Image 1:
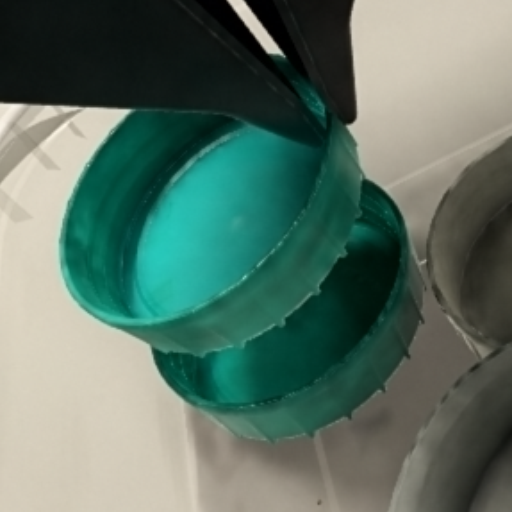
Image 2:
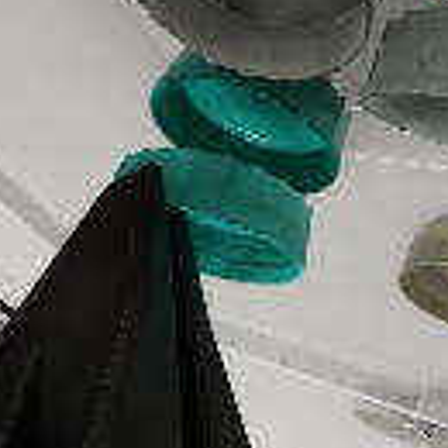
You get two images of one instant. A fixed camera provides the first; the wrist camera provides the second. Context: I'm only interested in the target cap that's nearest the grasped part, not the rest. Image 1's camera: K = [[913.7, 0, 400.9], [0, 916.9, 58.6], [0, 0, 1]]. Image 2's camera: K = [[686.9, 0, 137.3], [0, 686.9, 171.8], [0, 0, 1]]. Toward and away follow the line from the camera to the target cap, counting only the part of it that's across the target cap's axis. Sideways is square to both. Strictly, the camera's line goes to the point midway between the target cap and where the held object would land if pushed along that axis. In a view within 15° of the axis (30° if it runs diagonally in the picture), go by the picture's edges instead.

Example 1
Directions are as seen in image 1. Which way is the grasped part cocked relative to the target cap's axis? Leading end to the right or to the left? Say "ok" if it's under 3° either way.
Right

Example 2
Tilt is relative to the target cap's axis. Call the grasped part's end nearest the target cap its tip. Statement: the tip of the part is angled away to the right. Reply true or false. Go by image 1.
true

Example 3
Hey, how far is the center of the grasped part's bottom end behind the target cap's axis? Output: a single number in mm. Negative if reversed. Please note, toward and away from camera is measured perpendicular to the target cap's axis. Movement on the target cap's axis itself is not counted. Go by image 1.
0.2

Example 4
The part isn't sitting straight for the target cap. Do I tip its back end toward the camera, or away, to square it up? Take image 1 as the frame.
Away

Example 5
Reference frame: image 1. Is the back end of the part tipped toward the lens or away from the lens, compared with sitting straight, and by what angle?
Toward the lens, 5°

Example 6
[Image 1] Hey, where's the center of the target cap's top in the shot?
(276, 276)

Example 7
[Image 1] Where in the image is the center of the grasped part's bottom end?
(239, 221)

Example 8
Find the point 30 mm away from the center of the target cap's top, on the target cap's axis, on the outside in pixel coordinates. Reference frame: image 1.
(181, 135)

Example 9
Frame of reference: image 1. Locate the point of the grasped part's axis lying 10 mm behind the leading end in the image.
(199, 183)

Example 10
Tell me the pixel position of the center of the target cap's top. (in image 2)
(239, 140)

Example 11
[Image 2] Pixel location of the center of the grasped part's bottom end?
(214, 191)

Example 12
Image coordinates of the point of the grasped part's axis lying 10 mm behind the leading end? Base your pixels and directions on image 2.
(201, 237)

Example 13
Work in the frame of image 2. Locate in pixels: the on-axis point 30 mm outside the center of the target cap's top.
(178, 267)

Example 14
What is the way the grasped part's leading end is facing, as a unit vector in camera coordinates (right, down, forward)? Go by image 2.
[0.29, -0.89, 0.35]

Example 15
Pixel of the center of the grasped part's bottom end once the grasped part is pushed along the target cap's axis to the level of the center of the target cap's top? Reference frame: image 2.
(238, 140)

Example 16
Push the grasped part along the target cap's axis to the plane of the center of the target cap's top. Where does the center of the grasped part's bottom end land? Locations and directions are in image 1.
(276, 275)
